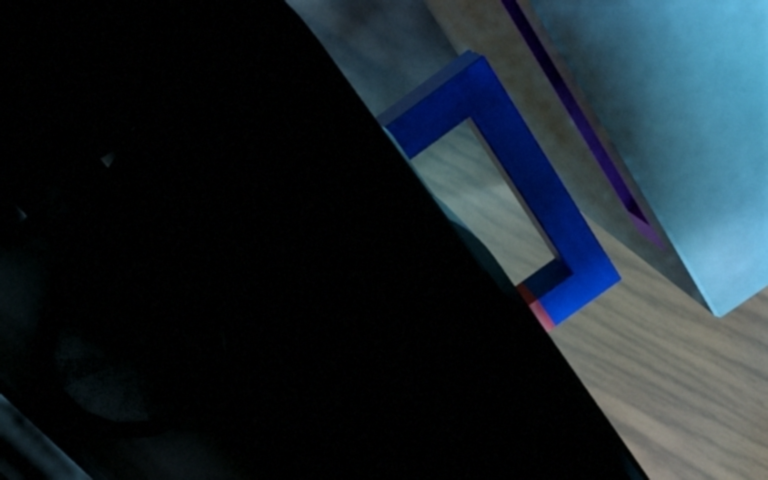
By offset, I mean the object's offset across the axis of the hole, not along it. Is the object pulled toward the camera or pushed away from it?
pulled
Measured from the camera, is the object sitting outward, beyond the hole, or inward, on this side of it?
Inward
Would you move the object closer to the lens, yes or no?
No
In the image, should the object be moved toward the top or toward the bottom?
Top
